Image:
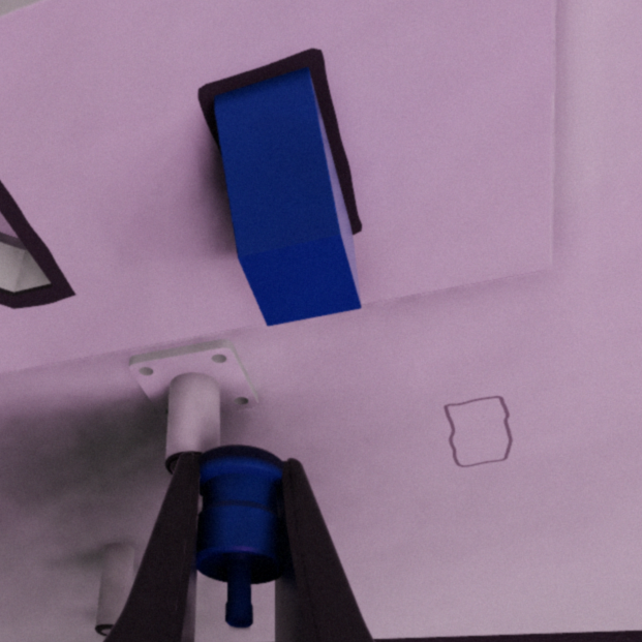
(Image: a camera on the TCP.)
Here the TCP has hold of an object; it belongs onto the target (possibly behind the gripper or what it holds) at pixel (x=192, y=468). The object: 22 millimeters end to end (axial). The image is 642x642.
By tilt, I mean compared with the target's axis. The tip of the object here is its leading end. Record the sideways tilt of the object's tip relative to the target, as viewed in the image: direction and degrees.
Right, 2°
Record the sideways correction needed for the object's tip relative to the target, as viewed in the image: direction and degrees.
Left, 2°
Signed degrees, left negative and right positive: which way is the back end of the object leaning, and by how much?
-2°
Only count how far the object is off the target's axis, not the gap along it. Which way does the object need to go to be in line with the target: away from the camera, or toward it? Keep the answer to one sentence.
It needs to go away from the camera.
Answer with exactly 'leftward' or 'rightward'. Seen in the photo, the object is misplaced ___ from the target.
rightward
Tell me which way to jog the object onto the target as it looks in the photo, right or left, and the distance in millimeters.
Left, 7.0 millimeters
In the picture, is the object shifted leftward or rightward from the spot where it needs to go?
It's shifted rightward.
